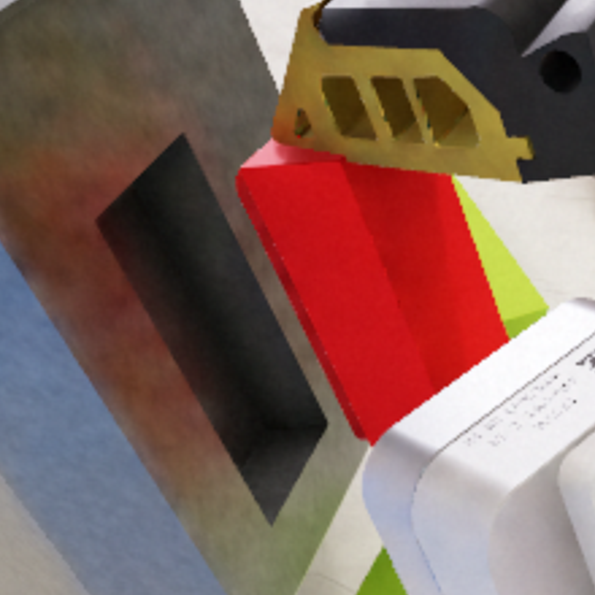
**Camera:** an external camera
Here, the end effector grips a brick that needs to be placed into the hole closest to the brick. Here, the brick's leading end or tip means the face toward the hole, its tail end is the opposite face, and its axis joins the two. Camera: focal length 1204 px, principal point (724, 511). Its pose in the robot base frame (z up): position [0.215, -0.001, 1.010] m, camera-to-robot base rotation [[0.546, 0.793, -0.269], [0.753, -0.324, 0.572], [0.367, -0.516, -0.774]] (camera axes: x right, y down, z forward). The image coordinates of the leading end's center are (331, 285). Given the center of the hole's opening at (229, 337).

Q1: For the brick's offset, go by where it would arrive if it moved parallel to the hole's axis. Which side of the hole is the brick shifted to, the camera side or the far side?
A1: The far side, 18 mm.
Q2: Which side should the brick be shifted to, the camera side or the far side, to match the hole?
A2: The camera side, 18 mm.
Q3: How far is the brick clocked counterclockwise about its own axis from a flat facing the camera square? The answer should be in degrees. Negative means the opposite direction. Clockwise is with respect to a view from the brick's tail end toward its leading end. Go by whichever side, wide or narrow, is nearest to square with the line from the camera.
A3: 30
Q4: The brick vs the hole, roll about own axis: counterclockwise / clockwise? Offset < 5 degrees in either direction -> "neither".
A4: neither
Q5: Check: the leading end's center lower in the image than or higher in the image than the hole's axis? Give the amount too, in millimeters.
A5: Higher, 7 mm
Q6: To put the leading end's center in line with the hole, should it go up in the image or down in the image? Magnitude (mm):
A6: Down, 7 mm
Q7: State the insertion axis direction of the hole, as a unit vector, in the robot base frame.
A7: [-0.53, -0.65, -0.55]
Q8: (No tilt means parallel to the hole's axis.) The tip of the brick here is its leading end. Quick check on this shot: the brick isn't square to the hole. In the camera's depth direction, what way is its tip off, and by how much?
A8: Away from the camera, 6°
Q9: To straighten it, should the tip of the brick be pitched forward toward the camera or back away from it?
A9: The tip should be pitched forward toward the camera.
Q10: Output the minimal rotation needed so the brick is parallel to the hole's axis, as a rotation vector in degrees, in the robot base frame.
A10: [-4, -2, 6]
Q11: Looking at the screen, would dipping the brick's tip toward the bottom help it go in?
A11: Yes
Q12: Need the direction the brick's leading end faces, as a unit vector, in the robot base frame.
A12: [-0.61, -0.56, -0.56]
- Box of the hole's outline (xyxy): [94, 131, 328, 527]
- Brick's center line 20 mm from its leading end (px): (423, 281)
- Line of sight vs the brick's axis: 56 degrees
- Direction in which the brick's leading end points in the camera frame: [-0.96, -0.01, 0.28]
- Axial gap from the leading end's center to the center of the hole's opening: 12 mm
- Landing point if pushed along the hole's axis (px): (274, 292)
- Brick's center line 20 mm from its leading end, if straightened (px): (427, 273)
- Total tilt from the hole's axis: 7 degrees
